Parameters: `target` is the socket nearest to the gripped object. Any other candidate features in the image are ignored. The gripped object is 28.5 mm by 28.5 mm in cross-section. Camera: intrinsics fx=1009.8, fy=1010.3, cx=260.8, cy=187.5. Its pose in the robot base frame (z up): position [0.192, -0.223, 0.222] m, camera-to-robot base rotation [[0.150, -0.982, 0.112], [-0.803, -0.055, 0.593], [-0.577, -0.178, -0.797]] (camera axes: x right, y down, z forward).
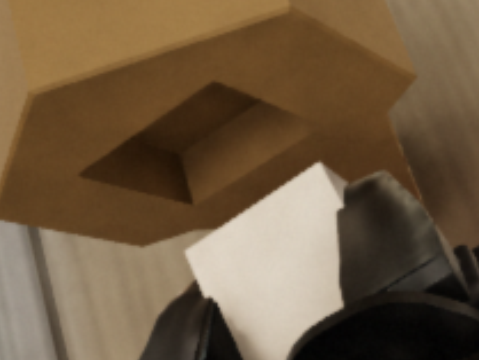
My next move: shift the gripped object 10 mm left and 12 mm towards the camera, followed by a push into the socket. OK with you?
Not yet. Tilt the gripped object's back end 8° left and 4° away from the camera, pivoting on its leading end. Turn it 11° counterclockwise, as seen from its back end. Then make that move, and guide it straight in.
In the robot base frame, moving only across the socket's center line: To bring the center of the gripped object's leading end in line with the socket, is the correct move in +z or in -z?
+z
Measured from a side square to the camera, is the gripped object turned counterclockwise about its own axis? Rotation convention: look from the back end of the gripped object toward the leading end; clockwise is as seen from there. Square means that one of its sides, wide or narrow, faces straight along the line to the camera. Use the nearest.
Yes
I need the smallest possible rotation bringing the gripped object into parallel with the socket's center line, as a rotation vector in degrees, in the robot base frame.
[0, 0, -8]
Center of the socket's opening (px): [203, 150]
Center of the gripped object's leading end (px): [284, 226]
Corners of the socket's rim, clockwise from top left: [75, 175], [213, 80], [323, 125], [194, 205]
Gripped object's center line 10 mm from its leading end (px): [308, 272]
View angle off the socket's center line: 63°
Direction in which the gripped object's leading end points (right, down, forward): [-0.40, -0.80, 0.45]
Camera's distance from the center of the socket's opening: 17.7 cm
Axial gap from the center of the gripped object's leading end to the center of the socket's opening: 14 mm
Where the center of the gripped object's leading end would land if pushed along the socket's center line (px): [263, 161]
